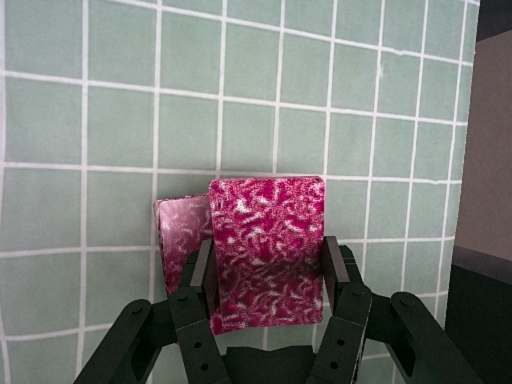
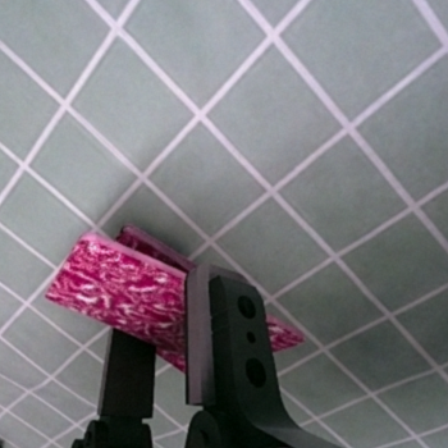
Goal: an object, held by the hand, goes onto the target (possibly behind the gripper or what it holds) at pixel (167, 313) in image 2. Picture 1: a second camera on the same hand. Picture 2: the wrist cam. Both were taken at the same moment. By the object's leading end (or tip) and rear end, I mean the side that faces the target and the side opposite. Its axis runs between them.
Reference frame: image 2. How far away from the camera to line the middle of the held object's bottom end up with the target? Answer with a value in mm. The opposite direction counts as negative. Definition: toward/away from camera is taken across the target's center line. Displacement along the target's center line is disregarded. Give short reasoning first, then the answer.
Image 2: leading end at (167, 311), target at (167, 313)
Image 1: leading end at (268, 254), target at (215, 266)
Let g be the gap along the axis, d the offset away from image 2's camera, and s the offset to the right in image 2
s ≈ 0.2 mm
In image 2 it looks -0.7 mm out along the axis: 0.66 g + 0.75 d = -0.7
In image 1 it looks 27.9 mm across the axis (right is positive): -1.0 d + 0.02 s = 27.9
Solving: g = 30.6 mm, d = -27.9 mm
=> 27.9
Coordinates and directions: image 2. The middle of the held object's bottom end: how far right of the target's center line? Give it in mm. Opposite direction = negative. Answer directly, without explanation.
0.2
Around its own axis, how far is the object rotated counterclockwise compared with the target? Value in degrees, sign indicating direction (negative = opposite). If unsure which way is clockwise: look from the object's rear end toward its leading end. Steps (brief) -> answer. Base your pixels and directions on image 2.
Across its leading end, its midline runs from (63, 263) to (251, 349)
Matched to the target, that would run from (63, 263) to (250, 350)
So it's rolled about 1° counterclockwise
=> 1
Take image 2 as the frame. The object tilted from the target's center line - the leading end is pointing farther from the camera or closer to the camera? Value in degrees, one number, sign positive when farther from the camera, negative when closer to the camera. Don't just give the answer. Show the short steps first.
If it were straight, the object would be seen about 41° from end-on
It's seen about 64° from end-on
Its rear end leans 64 - 41 = 23° farther from the camera, so its leading end points closer to the camera
=> -23
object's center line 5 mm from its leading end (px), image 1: (268, 258)
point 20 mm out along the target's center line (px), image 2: (161, 341)
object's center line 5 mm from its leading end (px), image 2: (165, 323)
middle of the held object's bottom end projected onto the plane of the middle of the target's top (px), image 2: (176, 270)
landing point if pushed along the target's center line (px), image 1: (252, 241)
